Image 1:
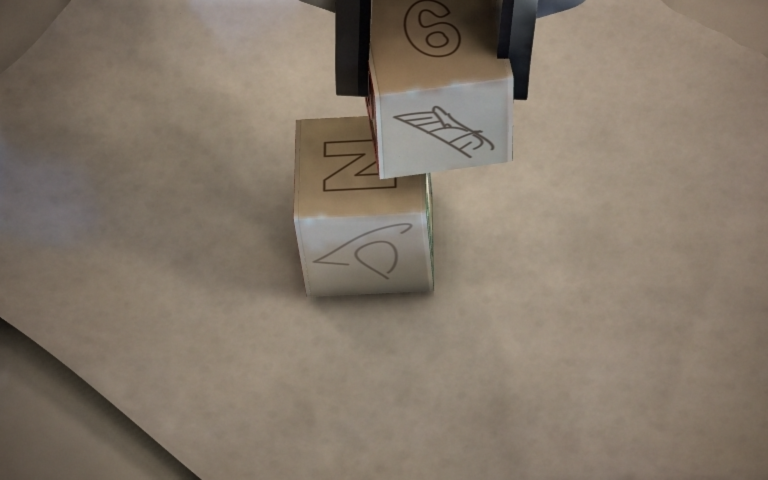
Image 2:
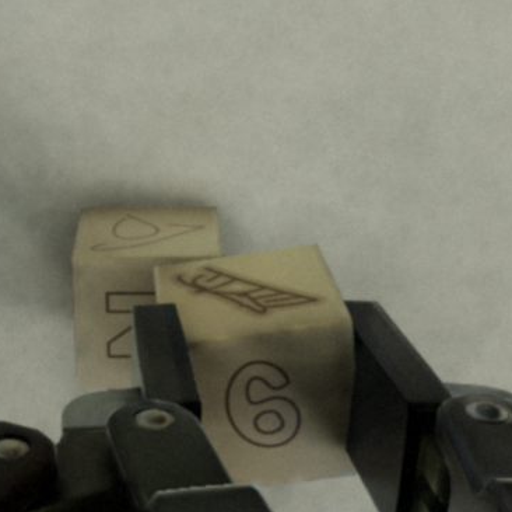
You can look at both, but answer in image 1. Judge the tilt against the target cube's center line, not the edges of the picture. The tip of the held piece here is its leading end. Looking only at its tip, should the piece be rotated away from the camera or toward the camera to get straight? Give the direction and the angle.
Toward the camera, 2°
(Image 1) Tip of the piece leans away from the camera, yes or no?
Yes
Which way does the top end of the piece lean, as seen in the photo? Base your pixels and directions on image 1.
Right
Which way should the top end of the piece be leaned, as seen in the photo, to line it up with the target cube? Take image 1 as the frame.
Left
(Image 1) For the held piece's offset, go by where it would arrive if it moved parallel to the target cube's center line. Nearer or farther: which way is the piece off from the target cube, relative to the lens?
Farther
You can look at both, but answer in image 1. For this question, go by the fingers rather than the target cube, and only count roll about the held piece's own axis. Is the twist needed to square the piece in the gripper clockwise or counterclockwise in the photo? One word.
clockwise
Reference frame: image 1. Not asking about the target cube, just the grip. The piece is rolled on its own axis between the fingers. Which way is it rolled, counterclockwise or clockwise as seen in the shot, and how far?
Counterclockwise, 10°
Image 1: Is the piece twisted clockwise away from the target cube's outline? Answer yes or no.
No
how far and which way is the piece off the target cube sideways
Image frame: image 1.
18.0 mm right
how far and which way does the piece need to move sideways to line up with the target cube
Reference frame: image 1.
18.0 mm left
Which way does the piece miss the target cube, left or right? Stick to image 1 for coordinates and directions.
right
